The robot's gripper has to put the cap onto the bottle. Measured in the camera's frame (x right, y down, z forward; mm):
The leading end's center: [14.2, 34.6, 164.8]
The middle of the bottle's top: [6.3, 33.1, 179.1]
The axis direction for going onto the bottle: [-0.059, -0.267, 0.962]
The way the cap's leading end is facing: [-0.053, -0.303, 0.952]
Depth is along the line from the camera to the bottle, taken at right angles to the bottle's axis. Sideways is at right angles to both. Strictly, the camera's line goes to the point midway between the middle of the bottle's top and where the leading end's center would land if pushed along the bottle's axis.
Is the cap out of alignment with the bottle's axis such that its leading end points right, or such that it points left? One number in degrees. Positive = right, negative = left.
1
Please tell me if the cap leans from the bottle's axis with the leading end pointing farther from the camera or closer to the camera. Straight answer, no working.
closer
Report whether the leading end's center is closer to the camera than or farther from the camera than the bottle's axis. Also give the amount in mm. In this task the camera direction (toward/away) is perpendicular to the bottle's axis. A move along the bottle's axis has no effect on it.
closer, 0.6 mm
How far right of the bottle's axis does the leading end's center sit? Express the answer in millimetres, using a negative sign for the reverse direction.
7.4
